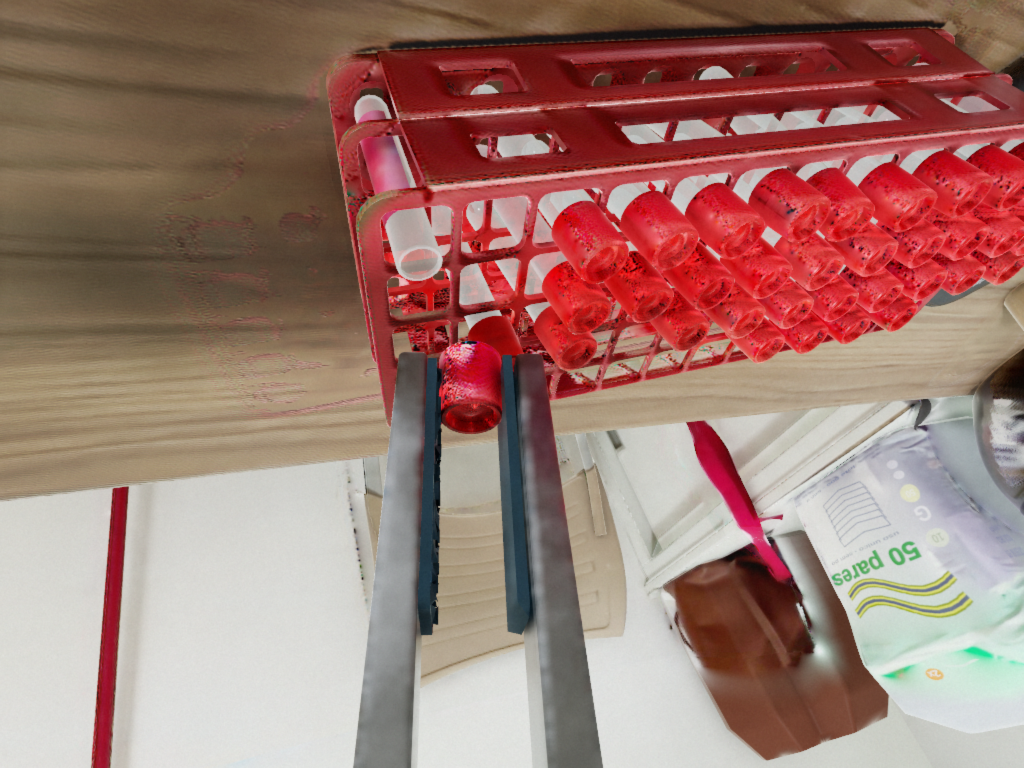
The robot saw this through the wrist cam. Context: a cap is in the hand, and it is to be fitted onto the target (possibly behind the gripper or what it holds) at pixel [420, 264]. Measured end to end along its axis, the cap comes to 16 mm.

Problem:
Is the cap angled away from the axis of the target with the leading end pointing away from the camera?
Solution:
yes
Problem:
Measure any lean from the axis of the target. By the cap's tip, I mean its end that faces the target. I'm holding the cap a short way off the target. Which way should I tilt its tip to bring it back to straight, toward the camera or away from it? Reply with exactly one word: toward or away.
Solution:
toward
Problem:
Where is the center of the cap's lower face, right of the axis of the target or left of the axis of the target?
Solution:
right
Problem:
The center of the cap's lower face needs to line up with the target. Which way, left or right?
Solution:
left
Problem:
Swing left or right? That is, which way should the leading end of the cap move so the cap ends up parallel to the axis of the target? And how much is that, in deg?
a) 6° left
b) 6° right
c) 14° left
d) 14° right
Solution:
c
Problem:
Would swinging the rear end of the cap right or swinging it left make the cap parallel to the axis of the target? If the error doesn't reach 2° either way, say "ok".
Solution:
right
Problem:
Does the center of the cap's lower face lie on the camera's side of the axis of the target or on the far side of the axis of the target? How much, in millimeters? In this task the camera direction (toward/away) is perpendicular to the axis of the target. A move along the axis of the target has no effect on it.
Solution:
10.5 mm to the far side
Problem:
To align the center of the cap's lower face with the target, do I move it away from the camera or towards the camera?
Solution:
towards
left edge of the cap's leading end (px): (440, 364)
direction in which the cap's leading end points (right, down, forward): [-0.06, -0.80, 0.60]
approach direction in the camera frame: [-0.30, -0.79, 0.54]
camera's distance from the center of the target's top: 14.1 cm
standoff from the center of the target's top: 24.3 mm
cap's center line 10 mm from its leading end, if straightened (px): (481, 394)
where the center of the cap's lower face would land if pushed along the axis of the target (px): (445, 288)
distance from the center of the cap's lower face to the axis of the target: 11.3 mm
